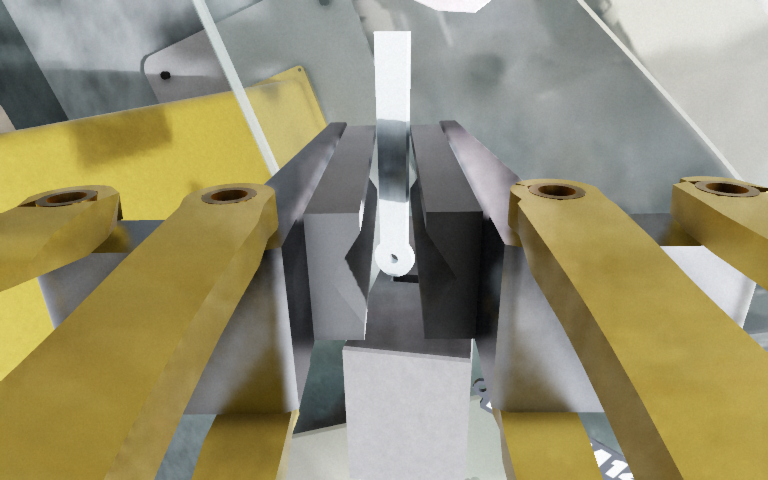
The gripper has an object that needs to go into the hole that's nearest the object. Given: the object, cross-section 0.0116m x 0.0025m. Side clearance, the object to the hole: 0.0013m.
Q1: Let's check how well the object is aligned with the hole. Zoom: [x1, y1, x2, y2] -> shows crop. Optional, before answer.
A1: [300, 100, 500, 300]
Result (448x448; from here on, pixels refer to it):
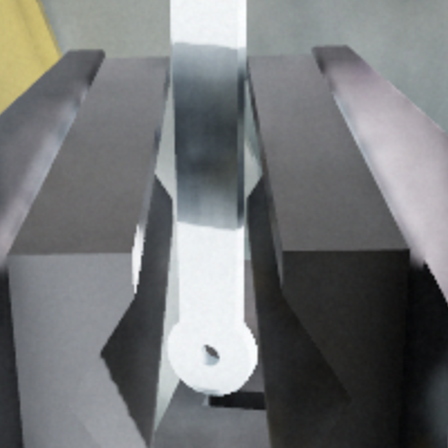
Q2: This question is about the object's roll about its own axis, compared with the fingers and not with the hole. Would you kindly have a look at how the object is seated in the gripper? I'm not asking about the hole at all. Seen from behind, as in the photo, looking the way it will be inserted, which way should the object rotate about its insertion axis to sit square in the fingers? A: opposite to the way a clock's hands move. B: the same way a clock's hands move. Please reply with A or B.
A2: A
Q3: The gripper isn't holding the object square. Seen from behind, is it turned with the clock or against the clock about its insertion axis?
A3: It's turned with the clock.
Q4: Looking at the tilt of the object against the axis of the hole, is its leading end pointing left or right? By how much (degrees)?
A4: 0°
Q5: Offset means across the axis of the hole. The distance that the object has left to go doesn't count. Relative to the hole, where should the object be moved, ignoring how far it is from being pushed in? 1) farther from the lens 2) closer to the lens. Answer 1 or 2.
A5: 2
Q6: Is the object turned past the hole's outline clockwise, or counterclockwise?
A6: clockwise
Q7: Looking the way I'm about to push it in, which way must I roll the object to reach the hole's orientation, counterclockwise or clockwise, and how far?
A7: Counterclockwise, 12°.
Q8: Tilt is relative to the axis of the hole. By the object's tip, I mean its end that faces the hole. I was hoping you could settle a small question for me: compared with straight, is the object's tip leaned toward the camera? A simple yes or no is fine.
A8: No
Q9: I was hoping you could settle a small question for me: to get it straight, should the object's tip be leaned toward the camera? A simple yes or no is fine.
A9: Yes
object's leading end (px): (212, 390)
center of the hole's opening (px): (259, 400)
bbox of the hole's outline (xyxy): [201, 388, 316, 414]
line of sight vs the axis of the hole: 63°
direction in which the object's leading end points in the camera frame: [0.02, 0.90, 0.44]
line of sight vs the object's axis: 60°
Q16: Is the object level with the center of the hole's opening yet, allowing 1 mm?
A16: yes
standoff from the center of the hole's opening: 0.0002 m
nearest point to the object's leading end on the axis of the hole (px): (259, 399)
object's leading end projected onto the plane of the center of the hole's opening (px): (212, 391)
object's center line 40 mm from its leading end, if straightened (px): (209, 85)
